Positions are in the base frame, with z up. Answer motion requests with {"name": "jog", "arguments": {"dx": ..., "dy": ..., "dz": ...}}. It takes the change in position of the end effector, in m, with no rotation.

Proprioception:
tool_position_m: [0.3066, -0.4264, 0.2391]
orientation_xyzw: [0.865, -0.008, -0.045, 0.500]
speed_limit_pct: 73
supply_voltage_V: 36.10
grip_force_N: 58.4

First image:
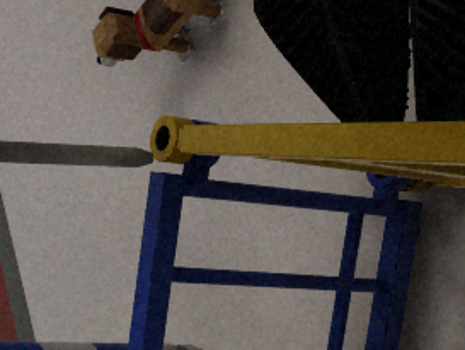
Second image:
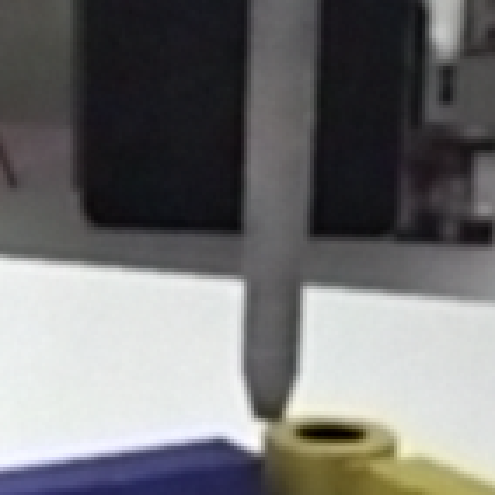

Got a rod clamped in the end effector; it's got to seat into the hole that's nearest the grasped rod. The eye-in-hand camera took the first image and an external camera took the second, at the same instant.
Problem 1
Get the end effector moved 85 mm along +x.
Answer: {"name": "jog", "arguments": {"dx": 0.0850, "dy": 0.0000, "dz": 0.0000}}
